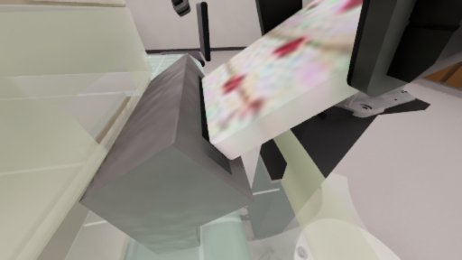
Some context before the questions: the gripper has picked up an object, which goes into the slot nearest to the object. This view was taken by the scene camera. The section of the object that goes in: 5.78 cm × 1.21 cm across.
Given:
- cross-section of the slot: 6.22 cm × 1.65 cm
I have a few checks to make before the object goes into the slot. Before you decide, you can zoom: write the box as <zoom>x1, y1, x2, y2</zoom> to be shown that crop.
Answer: <zoom>170, 0, 430, 260</zoom>
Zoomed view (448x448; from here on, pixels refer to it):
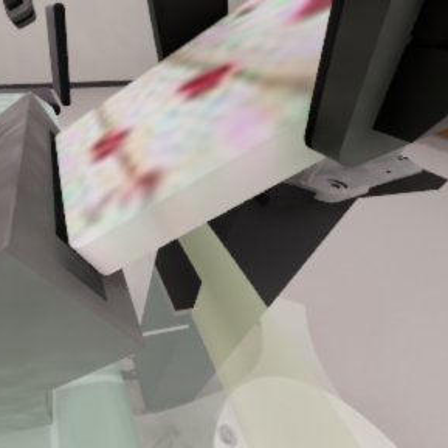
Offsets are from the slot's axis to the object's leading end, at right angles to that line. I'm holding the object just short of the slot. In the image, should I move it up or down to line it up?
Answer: up
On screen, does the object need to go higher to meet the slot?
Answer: Yes
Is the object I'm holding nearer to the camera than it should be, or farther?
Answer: It's nearer than it should be.
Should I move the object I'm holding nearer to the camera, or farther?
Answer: I should move it farther.
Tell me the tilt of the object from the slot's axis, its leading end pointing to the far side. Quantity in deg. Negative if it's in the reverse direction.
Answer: -1
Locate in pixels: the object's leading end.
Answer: [71, 191]
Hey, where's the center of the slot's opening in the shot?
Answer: [68, 184]
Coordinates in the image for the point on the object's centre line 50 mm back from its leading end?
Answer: [233, 88]
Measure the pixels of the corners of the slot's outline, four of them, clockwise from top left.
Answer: [49, 128], [74, 160], [97, 272], [55, 234]
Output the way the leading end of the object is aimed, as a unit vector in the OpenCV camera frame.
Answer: [-0.85, 0.50, 0.19]
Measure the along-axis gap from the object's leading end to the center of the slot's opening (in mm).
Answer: 1.4 mm
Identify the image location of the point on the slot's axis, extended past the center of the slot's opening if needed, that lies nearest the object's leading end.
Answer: [71, 181]
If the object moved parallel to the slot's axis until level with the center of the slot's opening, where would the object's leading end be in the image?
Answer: [67, 194]
